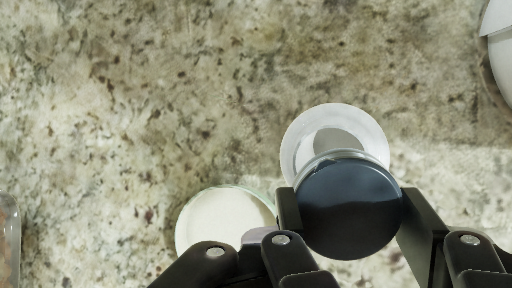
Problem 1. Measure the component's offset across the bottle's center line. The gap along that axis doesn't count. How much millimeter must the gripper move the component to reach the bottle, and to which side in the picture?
4.9 mm to the left
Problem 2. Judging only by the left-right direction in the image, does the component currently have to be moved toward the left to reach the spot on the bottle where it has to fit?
Yes
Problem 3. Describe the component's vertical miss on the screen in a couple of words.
Too far down
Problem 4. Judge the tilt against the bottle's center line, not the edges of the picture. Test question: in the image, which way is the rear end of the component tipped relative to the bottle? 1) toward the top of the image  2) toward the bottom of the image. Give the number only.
2
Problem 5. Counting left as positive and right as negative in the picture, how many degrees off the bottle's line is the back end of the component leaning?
-10°
